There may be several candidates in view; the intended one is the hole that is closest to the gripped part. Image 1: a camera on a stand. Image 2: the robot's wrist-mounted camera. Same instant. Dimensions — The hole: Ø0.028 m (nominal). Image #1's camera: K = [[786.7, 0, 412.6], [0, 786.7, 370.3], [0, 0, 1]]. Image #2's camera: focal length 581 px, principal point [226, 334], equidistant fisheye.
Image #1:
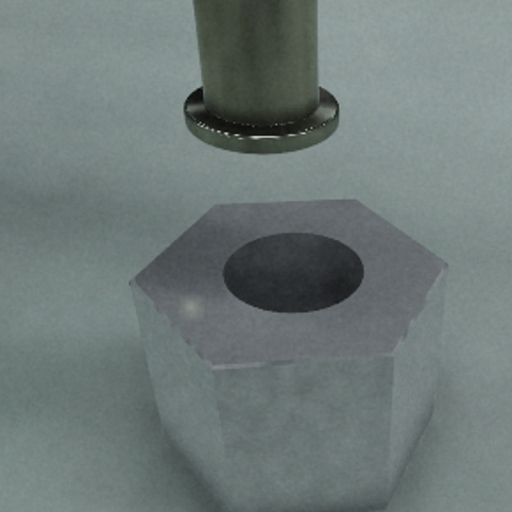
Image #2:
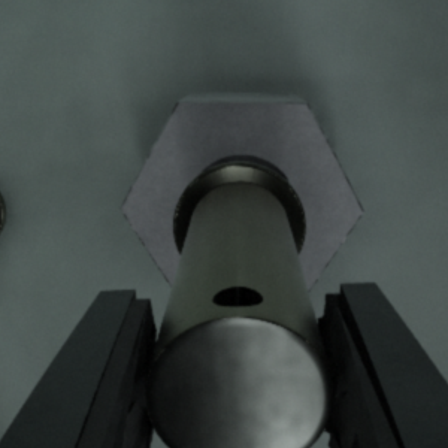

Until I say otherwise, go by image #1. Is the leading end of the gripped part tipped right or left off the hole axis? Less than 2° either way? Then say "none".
none

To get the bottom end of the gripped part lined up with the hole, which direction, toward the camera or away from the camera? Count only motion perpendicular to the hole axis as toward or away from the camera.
toward

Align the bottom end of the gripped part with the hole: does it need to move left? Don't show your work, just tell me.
no
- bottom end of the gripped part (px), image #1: [263, 121]
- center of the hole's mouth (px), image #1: [294, 270]
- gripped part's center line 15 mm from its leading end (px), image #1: [258, 33]
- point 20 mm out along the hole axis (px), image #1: [289, 180]
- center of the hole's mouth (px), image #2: [241, 208]
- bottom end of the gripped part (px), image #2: [239, 224]
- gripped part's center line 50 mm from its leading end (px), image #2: [239, 337]
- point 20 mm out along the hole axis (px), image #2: [241, 230]
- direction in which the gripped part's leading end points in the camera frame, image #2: [0.02, -0.45, 0.89]
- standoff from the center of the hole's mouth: 30.6 mm
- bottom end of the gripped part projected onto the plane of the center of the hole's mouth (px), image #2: [240, 192]
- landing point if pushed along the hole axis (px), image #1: [274, 266]

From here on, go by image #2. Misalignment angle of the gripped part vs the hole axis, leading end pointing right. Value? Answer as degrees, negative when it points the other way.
-1
